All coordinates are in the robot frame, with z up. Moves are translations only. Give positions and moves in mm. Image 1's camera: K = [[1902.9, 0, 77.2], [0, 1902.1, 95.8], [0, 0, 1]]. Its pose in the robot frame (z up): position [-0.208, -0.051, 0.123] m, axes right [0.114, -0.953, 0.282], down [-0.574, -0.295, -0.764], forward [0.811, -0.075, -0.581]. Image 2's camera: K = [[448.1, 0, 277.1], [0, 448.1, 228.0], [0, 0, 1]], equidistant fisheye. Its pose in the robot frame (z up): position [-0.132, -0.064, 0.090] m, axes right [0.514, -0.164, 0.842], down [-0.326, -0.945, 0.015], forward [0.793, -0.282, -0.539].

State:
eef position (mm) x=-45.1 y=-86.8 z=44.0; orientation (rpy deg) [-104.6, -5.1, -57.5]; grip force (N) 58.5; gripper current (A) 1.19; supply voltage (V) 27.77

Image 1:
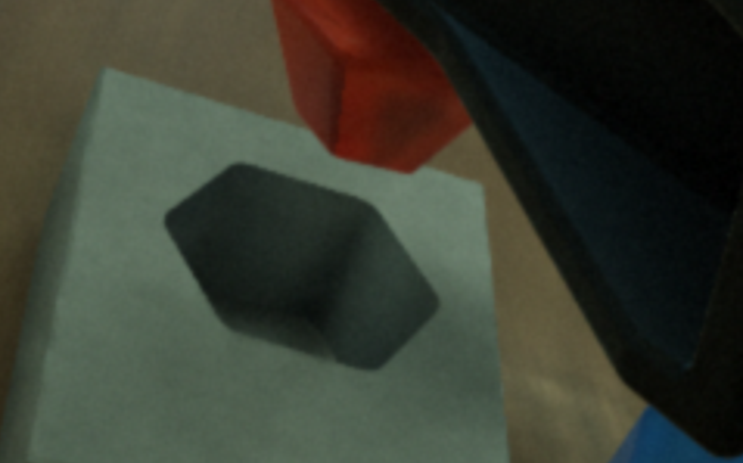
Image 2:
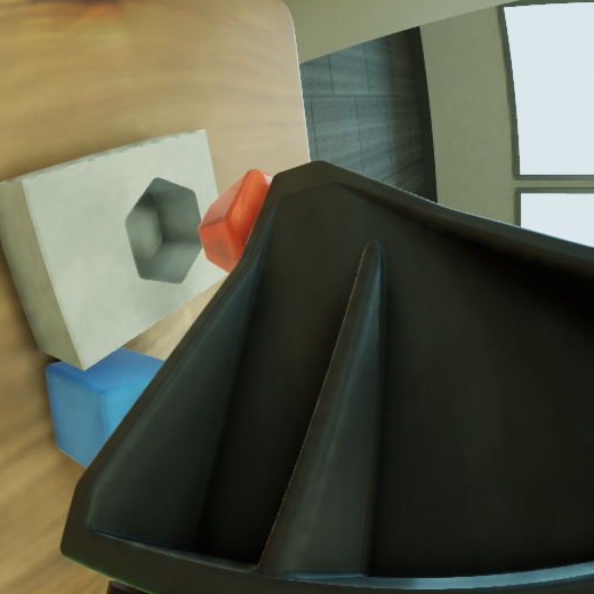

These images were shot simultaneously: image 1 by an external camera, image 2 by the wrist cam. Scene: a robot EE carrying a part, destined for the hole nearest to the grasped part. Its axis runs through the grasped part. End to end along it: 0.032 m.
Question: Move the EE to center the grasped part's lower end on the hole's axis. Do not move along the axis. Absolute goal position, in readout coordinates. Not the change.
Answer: x=-42.7 y=-87.4 z=44.0
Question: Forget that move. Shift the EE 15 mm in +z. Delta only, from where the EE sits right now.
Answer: x=0.0 y=0.0 z=15.0
